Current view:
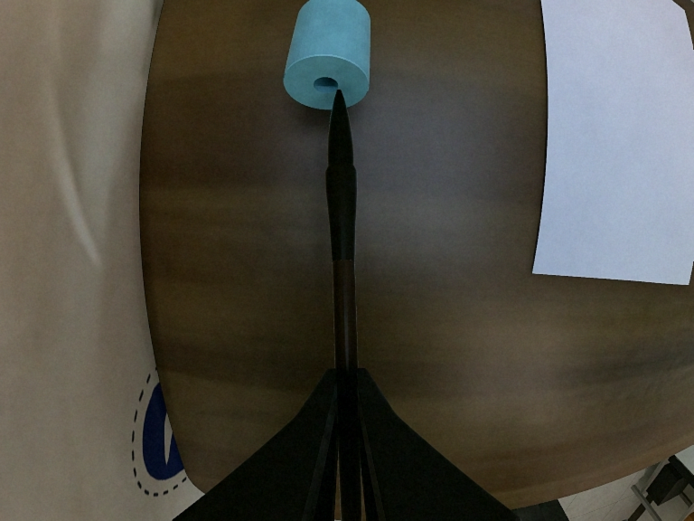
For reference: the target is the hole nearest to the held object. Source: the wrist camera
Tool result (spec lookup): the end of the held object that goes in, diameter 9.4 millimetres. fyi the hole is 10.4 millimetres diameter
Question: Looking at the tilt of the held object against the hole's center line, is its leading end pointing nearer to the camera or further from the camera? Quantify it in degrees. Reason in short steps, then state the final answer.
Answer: If it were straight, the held object would be seen about 49° from end-on
It's seen about 50° from end-on
Its tail end leans 50 - 49 = 1° further from the camera, so its leading end points nearer to the camera
So: Nearer, 1°

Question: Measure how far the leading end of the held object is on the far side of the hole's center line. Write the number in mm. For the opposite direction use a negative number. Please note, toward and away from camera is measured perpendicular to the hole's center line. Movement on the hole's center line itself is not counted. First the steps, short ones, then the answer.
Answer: Leading end at (339, 89), hole at (325, 85)
Gap along the axis ≈ 0.4 mm
Pushed straight in, it lands at (339, 88)
Its miss has a component of 2.6 px further from the camera
Scale that way ≈ 1.5 px/mm
Offset = 2.6 / 1.5 = 1.7 mm
So: 1.7

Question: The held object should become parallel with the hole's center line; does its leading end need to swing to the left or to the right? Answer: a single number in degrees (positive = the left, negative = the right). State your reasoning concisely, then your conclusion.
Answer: Leading end at (339, 89)
50 mm back along its center line: (341, 198)
If it were straight, that would be at (330, 197)
The difference has a component of 11.5 px to the right
At about 2.79 px/mm, that's 11.5 / 2.79 = 4.1 mm
Its tail end leans asin(4.1 / 50) = 5° that way, so its leading end points to the left
So: -5
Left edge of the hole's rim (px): (313, 84)
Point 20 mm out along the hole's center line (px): (321, 123)
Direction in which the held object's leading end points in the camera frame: [-0.03, -0.99, 0.17]
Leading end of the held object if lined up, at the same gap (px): (325, 85)
